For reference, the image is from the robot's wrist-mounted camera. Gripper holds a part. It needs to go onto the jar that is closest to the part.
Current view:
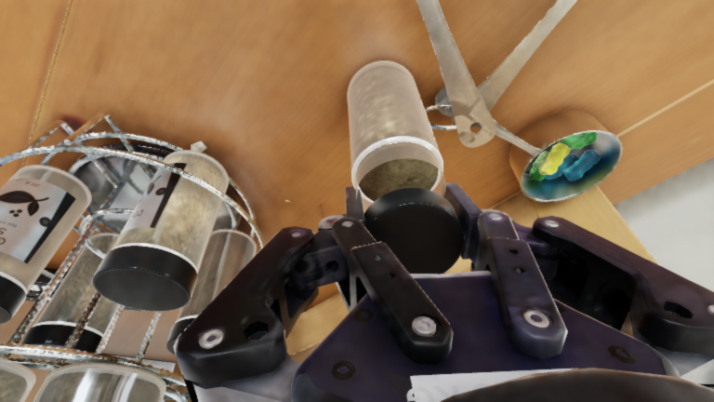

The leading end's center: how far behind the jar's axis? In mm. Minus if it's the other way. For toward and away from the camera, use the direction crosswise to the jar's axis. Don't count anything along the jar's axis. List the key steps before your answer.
Leading end at [408, 229], jar at [397, 178]
Gap along the axis ≈ 18.4 mm
Pushed straight on, it lands at [402, 200]
Its miss has a component of 22.8 px away from the viewer
Scale that way ≈ 1.45 px/mm
Offset = 22.8 / 1.45 = 15.7 mm
=> 15.7
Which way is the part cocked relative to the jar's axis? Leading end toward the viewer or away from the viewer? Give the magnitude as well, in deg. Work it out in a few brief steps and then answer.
If it were straight, the part would be seen about 53° from end-on
It's seen about 37° from end-on
Its back end leans 53 - 37 = 16° toward the viewer, so its leading end points away from the viewer
=> away, 16°
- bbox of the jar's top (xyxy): [358, 145, 438, 205]
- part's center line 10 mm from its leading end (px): [411, 243]
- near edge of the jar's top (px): [391, 146]
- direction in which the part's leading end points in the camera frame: [0.00, -0.52, 0.85]
